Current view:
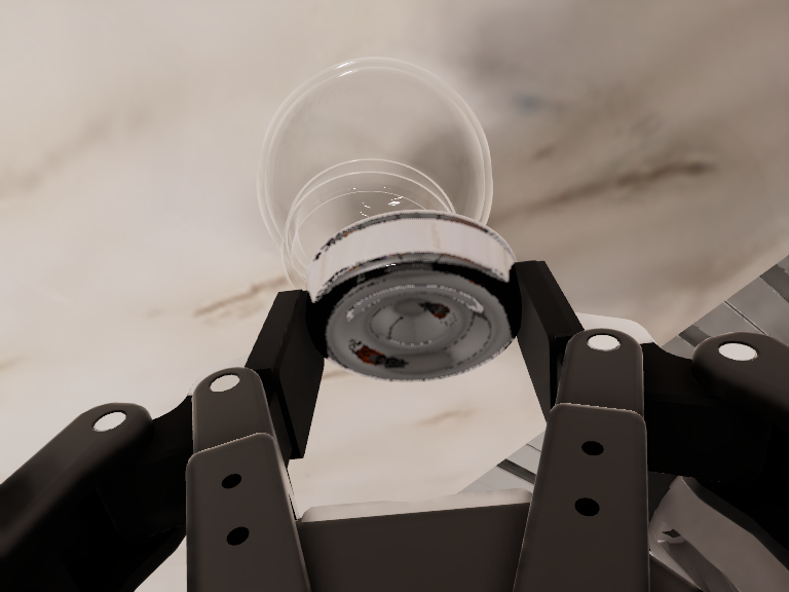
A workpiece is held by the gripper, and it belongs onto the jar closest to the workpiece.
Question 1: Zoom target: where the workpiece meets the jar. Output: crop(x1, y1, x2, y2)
crop(140, 0, 590, 450)
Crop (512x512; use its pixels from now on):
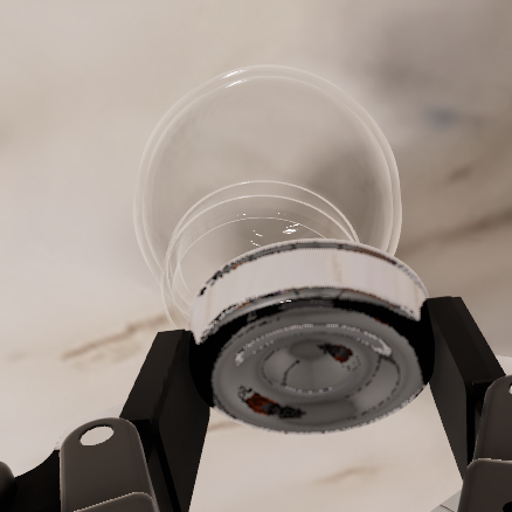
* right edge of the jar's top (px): [366, 303]
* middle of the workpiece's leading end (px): [309, 324]
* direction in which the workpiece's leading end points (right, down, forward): [-0.04, -0.79, 0.61]
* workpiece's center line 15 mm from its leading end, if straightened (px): [311, 368]

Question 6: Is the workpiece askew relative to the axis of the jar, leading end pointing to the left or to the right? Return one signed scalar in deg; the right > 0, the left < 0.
-2

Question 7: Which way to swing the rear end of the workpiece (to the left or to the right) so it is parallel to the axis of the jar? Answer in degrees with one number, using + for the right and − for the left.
-2
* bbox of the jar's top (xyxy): [162, 211, 364, 378]

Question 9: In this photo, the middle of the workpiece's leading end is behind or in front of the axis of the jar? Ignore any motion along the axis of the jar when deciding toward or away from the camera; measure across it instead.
in front

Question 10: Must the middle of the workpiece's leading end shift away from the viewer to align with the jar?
yes
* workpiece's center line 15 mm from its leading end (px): [313, 381]

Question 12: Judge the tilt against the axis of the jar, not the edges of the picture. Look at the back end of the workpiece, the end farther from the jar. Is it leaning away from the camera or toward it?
Away
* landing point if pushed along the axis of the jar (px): [308, 299]
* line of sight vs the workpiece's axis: 51 degrees

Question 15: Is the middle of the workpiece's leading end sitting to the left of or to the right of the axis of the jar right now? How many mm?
right, 10 mm

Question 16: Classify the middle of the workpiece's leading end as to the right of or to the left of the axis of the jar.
right
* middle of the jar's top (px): [263, 302]
